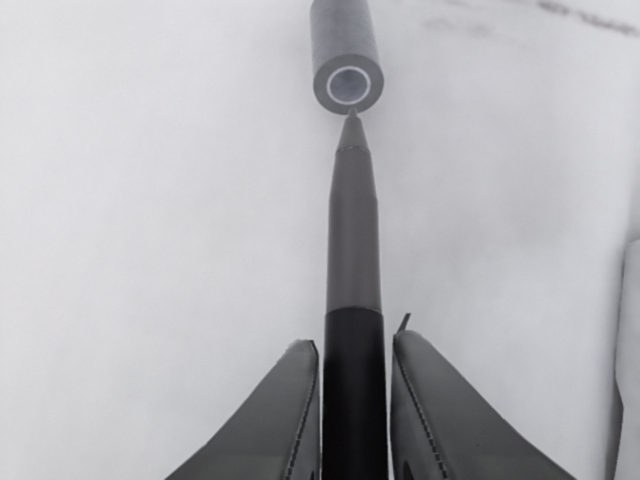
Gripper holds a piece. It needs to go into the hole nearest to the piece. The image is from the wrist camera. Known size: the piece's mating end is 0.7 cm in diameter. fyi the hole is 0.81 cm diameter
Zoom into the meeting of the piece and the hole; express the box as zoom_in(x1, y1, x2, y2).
zoom_in(260, 10, 500, 250)
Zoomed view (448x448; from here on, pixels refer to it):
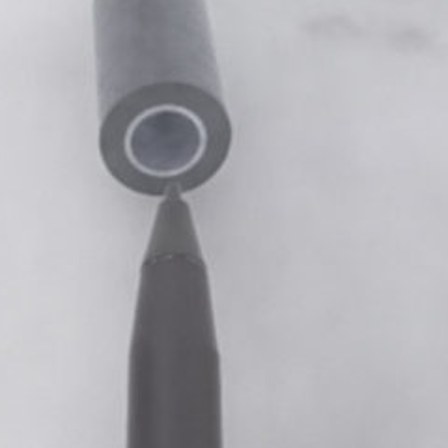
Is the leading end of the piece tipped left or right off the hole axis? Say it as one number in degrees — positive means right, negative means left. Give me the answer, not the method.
+5
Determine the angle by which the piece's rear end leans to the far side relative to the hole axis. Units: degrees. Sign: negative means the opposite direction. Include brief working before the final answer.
If it were straight, the piece would be seen about 36° from end-on
It's seen about 50° from end-on
Its rear end leans 50 - 36 = 14° to the far side, so its leading end points to the near side
So: +14
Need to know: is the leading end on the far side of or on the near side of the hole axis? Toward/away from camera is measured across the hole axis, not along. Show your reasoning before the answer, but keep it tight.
Leading end at [173, 182], hole at [165, 141]
Gap along the axis ≈ 11.8 mm
Pushed straight in, it lands at [165, 120]
Its miss has a component of 21.1 px to the near side
Scale that way ≈ 7.55 px/mm
Offset = 21.1 / 7.55 = 2.8 mm
So: near side
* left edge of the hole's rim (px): [130, 147]
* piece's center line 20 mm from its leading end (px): [174, 344]
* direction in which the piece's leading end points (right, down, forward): [0.02, -0.90, 0.43]
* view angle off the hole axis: 34°
